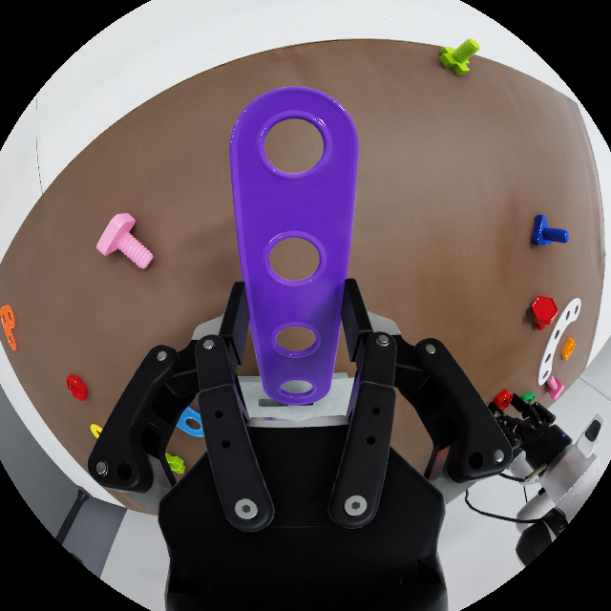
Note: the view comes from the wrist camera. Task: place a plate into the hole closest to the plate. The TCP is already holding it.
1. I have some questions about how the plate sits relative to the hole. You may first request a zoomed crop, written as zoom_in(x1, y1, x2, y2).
zoom_in(210, 210, 480, 480)
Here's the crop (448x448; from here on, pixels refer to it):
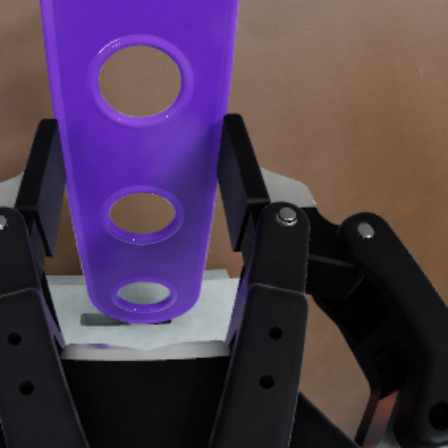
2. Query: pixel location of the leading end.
(144, 321)
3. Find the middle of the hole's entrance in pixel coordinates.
(125, 319)
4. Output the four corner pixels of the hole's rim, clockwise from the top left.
(80, 313), (171, 311), (172, 323), (79, 325)
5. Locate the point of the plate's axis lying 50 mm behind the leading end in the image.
(143, 262)
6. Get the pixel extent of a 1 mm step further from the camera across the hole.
1.6
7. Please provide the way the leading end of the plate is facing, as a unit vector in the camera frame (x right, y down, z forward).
[-0.02, 0.80, 0.60]
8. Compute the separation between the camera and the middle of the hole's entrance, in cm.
21.8 cm
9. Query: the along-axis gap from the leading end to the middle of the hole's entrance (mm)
11.3 mm
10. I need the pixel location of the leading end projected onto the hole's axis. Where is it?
(124, 310)
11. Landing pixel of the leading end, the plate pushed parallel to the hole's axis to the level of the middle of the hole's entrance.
(145, 329)
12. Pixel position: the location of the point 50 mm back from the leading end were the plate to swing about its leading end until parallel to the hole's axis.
(140, 269)
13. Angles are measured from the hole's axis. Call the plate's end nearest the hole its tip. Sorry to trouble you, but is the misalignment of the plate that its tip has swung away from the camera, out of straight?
No
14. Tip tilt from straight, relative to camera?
4° toward the camera.
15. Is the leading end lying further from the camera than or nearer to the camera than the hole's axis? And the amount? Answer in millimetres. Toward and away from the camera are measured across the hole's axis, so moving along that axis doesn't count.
nearer, 7.8 mm
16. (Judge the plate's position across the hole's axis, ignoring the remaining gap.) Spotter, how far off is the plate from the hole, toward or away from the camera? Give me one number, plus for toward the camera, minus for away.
+7.8 mm
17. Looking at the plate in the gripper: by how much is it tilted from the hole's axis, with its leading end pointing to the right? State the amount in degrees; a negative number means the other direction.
-2
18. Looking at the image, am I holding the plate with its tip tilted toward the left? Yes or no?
Yes
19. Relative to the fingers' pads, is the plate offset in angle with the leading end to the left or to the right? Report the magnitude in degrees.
0°
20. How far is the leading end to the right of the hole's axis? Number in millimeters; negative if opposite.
9.8
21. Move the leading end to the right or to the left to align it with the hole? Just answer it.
left
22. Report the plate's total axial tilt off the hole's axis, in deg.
5°
